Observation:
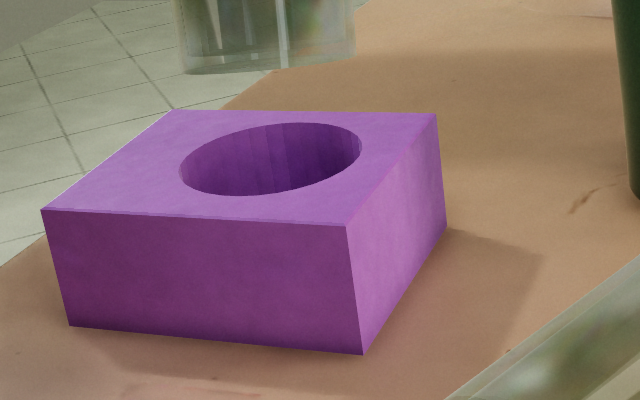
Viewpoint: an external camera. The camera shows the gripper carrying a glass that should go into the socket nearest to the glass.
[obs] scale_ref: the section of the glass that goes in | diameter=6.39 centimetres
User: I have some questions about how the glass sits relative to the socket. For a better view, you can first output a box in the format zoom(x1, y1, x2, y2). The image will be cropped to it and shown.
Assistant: zoom(130, 0, 470, 340)
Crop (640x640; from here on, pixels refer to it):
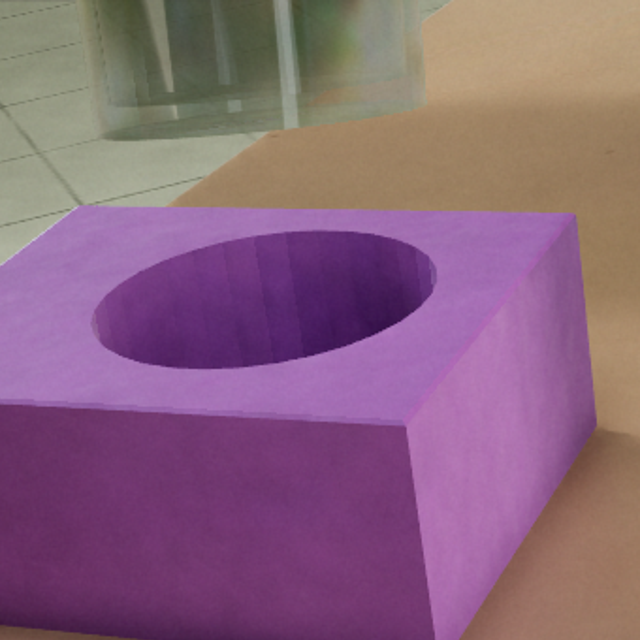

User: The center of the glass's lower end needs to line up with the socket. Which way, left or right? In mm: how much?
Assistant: 4.8 mm left

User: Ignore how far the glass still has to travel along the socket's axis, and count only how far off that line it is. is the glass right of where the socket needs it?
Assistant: yes

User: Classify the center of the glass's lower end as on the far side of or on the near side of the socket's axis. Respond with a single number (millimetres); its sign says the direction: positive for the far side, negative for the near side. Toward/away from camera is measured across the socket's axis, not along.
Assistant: 2.4

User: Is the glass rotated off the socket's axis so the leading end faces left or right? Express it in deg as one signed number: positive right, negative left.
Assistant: -3

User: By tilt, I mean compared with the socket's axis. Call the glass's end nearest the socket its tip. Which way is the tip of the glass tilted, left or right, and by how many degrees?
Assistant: Left, 3 degrees

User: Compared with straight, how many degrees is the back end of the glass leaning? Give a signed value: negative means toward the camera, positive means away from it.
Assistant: +13°

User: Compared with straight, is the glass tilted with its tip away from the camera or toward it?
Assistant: It's tilted with its tip toward the camera.
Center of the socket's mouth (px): (264, 295)
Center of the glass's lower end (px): (261, 119)
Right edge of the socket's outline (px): (436, 268)
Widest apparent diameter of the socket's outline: 349 px
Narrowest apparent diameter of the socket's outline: 128 px
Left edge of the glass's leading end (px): (95, 136)
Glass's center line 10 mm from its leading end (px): (256, 65)
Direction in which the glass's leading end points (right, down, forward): [0.10, 0.98, 0.18]
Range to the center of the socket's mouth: 43.3 cm
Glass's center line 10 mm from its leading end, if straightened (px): (253, 68)
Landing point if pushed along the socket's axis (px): (288, 286)
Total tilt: 14 degrees
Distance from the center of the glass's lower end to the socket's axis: 5.3 mm
